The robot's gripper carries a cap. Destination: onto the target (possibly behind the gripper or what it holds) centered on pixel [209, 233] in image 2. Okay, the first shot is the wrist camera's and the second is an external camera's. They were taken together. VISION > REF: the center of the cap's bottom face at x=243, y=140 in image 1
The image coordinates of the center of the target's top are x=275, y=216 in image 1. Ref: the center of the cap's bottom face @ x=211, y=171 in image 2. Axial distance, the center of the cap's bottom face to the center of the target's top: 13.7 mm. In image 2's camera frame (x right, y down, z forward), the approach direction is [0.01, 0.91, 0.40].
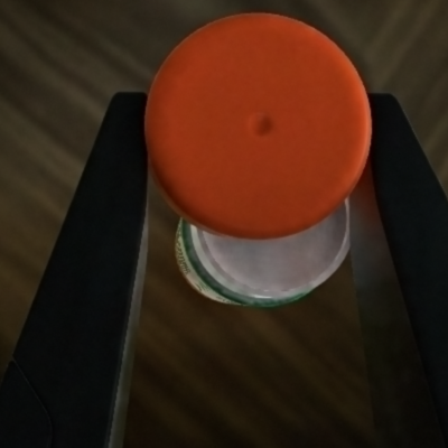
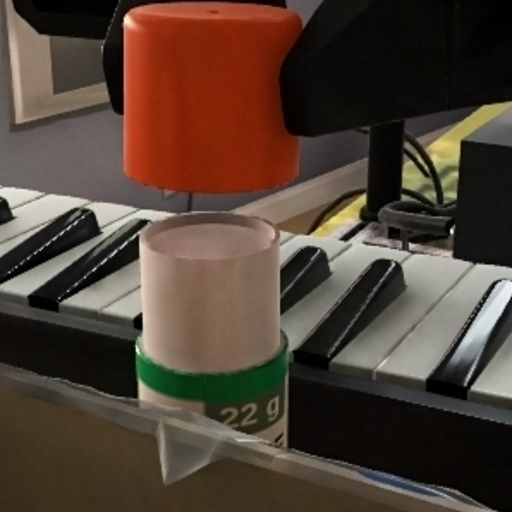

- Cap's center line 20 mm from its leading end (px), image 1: x=257, y=126
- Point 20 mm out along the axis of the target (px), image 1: x=292, y=204
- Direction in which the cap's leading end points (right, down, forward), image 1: [-0.07, 0.09, 0.99]
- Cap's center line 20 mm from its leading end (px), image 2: x=213, y=34
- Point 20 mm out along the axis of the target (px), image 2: x=207, y=112
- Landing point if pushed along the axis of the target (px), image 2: x=213, y=257
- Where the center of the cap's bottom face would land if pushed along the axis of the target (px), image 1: x=236, y=153

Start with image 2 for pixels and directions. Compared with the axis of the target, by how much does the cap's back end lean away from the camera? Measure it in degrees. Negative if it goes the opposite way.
3

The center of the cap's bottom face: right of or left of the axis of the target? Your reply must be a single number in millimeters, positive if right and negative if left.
0

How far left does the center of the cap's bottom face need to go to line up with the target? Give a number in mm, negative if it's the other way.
0

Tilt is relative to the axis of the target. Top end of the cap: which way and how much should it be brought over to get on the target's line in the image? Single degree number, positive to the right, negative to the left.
-2°

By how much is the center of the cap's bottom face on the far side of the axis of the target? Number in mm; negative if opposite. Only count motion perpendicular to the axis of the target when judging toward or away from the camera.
-11

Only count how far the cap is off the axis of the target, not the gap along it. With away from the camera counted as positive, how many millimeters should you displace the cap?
11 mm

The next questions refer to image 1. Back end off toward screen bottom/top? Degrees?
Toward screen bottom, 3°

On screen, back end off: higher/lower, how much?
Lower, 3°
